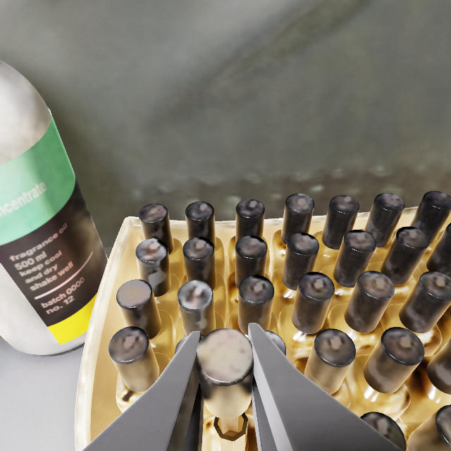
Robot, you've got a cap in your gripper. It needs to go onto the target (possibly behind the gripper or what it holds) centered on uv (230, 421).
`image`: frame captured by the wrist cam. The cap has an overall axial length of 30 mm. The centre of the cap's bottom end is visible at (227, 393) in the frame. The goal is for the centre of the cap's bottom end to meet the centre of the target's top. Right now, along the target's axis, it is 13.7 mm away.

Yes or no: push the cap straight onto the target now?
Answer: No. Move the cap 0.8 mm to the right and 4.4 mm nearer to the camera. Then slide it straight on.
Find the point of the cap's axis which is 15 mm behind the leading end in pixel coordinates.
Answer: (226, 375)
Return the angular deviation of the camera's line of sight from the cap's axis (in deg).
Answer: 19°
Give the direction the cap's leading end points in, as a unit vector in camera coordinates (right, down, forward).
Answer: [0.03, 0.69, 0.72]
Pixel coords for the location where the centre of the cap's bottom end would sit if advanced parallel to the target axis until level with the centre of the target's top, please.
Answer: (227, 408)
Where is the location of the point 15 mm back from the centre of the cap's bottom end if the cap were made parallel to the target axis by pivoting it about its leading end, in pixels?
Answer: (226, 374)
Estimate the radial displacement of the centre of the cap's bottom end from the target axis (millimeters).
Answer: 4.4 mm
